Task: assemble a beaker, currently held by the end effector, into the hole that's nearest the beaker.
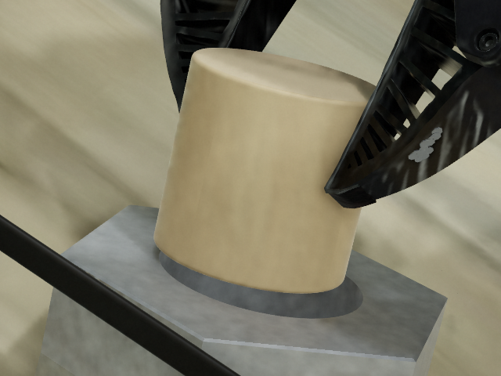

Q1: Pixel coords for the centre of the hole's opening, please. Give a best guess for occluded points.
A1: (261, 275)

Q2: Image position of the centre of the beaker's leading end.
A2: (248, 258)

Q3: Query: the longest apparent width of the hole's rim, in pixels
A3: 208 px

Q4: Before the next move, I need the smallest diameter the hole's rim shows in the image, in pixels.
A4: 68 px

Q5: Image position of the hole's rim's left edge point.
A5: (159, 252)

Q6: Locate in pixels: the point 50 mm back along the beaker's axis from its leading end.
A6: (285, 96)

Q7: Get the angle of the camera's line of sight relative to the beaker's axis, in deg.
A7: 73°

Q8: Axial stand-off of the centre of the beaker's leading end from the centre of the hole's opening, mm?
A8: 3 mm

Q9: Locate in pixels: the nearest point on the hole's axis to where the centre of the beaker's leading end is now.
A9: (263, 265)

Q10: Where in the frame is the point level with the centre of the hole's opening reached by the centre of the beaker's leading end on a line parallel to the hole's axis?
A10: (246, 268)

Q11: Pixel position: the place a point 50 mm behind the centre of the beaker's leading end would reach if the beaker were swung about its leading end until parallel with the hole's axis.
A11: (285, 98)

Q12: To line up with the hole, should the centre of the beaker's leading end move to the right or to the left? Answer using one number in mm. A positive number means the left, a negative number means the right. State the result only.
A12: -5

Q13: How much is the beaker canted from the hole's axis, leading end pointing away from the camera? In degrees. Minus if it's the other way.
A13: -2

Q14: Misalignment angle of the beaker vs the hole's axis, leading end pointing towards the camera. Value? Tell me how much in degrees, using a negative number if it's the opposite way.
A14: 2

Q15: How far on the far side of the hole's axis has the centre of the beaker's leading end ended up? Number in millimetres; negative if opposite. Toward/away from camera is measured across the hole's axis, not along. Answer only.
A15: 4

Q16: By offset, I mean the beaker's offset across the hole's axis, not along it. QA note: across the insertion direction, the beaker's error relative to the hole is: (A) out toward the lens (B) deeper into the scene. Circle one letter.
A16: B
